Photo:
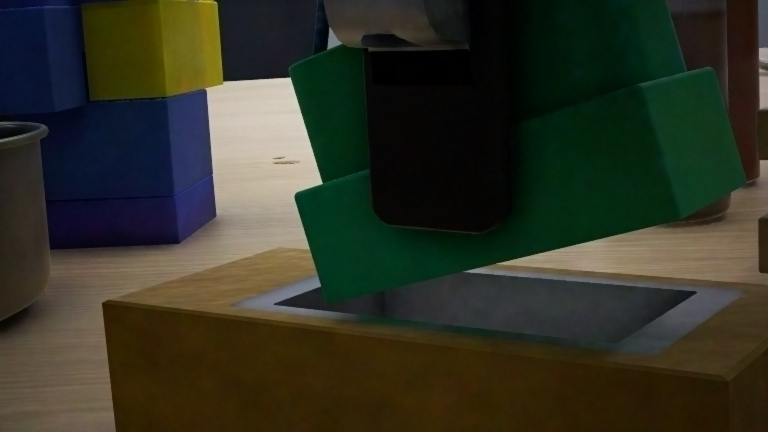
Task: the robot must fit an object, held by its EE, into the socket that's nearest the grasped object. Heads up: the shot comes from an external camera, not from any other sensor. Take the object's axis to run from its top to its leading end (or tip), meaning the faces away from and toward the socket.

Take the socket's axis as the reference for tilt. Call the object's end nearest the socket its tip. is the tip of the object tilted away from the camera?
no
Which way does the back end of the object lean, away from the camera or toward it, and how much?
Away from the camera, 7 degrees.
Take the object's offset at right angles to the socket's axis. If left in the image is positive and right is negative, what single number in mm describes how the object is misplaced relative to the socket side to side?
-9 mm
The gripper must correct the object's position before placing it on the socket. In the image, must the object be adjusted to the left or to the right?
To the left
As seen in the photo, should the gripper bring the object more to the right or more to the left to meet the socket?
It should bring it more to the left.
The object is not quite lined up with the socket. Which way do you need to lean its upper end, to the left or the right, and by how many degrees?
To the right, 14°
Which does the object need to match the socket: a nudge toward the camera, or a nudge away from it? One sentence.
It needs a nudge away from the camera.
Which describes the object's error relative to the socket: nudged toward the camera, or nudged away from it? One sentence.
It's nudged toward the camera.
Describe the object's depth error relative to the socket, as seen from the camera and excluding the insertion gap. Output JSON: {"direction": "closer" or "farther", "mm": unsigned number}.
{"direction": "closer", "mm": 10}
